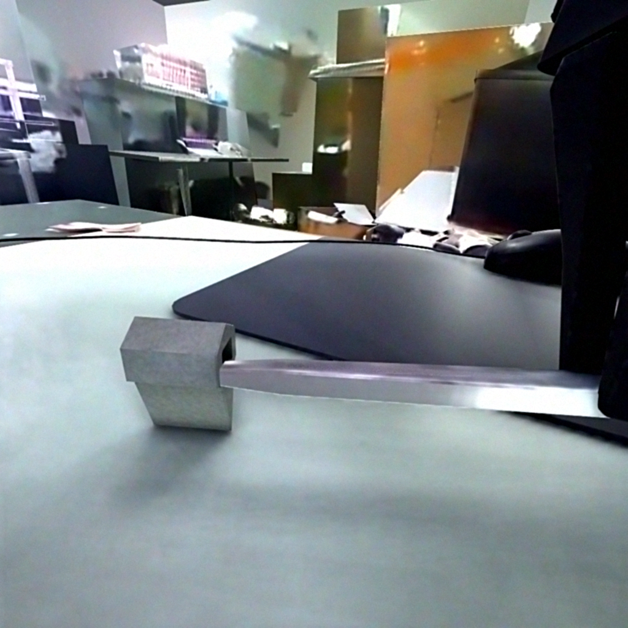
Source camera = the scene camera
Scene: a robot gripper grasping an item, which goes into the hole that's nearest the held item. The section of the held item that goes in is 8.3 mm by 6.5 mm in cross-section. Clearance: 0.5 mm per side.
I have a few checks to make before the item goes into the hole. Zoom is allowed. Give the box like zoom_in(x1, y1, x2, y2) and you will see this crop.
zoom_in(180, 280, 320, 420)
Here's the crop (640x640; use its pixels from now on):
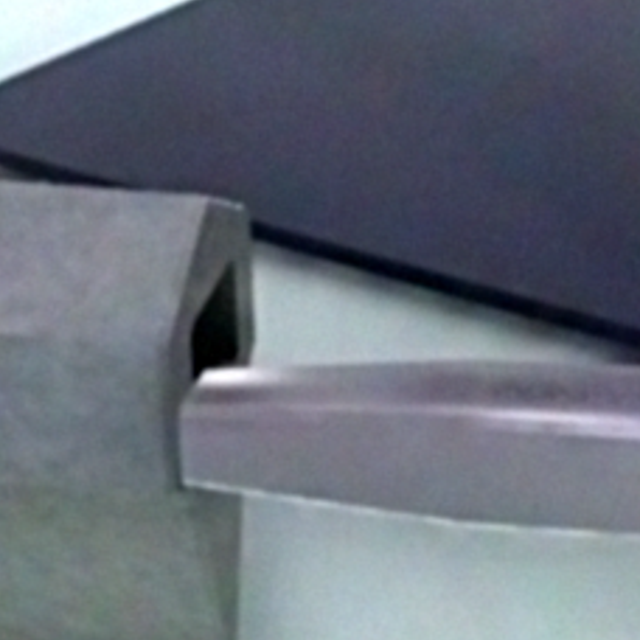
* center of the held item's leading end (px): (193, 425)
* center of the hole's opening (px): (215, 342)

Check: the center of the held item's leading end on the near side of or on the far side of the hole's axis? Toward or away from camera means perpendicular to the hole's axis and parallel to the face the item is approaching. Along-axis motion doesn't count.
near side

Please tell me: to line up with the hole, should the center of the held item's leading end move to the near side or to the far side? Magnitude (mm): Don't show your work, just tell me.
far side, 6.2 mm

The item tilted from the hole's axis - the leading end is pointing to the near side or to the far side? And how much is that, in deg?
far side, 1 deg

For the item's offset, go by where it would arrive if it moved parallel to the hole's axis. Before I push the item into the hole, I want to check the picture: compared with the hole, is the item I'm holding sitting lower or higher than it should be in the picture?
lower

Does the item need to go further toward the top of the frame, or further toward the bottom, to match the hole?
Further toward the top
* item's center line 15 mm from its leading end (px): (457, 439)
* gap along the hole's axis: 0.9 mm
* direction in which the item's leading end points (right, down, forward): [-1.00, -0.05, 0.03]

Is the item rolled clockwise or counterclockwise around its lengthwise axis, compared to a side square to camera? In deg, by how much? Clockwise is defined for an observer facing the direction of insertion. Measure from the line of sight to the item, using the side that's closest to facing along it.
counterclockwise, 26 deg

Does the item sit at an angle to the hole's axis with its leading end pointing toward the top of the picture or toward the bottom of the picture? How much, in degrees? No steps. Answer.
down, 1 deg

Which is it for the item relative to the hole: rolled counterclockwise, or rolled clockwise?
clockwise
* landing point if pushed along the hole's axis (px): (177, 424)
